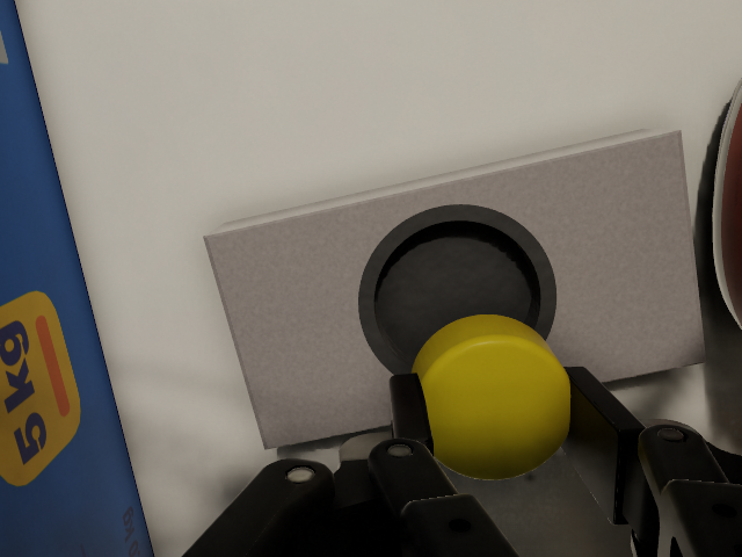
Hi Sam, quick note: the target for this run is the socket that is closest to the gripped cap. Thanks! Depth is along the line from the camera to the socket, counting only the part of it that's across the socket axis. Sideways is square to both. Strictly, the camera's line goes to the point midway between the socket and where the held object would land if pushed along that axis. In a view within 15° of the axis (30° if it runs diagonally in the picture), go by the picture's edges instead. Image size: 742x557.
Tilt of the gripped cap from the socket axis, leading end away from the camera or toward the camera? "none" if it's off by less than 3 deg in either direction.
none
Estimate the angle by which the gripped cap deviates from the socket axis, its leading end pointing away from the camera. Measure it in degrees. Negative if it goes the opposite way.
-1
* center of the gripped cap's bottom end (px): x=483, y=384
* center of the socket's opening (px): x=457, y=303
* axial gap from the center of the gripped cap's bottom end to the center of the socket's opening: 1.0 mm
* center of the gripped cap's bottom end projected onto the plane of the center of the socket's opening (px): x=483, y=382
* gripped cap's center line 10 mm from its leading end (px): x=489, y=400
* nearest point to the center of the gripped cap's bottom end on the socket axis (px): x=457, y=304
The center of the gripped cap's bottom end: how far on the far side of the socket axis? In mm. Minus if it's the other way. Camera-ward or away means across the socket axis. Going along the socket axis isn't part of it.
23.6
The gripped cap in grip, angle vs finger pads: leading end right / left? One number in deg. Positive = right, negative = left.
3
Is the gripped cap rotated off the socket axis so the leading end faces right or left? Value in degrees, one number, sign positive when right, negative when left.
1
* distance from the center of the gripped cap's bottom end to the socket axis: 23.6 mm
